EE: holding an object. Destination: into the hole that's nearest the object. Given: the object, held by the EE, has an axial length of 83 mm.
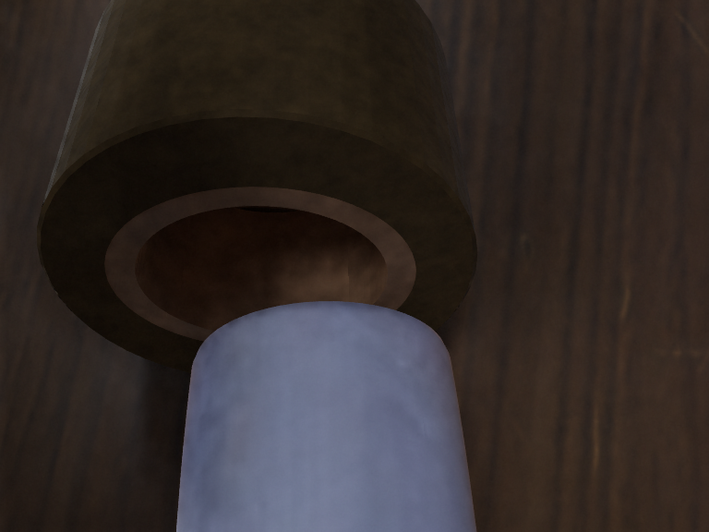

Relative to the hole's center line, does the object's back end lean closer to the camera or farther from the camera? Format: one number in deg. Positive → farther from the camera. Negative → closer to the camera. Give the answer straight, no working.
-1

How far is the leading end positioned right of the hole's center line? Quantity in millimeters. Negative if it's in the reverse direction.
8.6

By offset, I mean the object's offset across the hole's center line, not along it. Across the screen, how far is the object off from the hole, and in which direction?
8.6 mm to the right
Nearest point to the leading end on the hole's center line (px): (258, 349)
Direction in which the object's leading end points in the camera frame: [-0.05, -0.78, 0.63]
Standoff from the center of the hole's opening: 11.9 mm

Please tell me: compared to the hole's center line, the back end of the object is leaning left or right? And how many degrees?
1° right
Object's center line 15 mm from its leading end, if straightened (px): (322, 464)
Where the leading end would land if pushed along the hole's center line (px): (321, 291)
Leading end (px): (322, 361)

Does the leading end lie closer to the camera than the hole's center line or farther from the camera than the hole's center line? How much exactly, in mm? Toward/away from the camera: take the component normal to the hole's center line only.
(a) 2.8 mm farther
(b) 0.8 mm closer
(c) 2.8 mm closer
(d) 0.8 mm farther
a

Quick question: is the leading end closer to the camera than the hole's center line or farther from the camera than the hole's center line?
Farther
